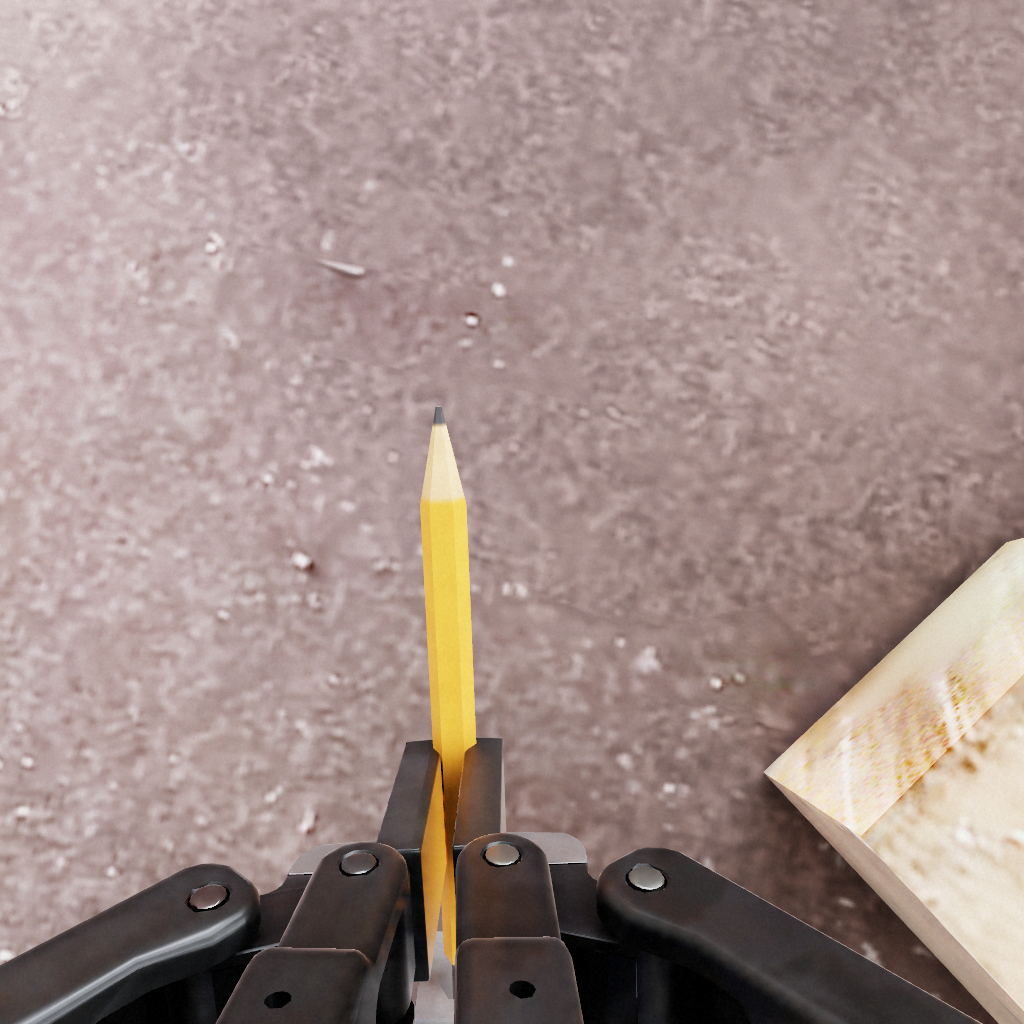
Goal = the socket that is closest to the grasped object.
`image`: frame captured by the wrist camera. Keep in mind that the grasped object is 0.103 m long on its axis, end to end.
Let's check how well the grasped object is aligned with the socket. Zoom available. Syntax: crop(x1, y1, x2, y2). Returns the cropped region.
crop(420, 924, 520, 1024)
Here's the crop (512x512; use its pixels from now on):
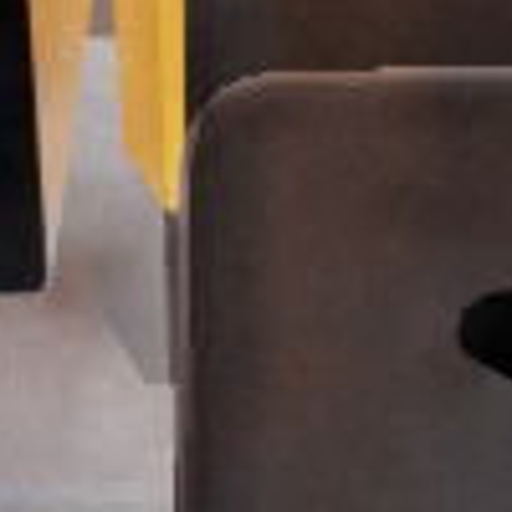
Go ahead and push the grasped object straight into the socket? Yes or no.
Yes. It's lined up and straight, so guide it straight in.
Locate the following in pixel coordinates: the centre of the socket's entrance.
(221, 289)
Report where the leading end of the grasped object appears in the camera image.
(227, 143)
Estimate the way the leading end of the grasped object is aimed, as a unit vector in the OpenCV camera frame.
[0.03, 0.98, 0.21]
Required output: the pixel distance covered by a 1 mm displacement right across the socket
26.8
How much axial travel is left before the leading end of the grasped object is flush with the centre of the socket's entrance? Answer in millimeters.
6.2 mm
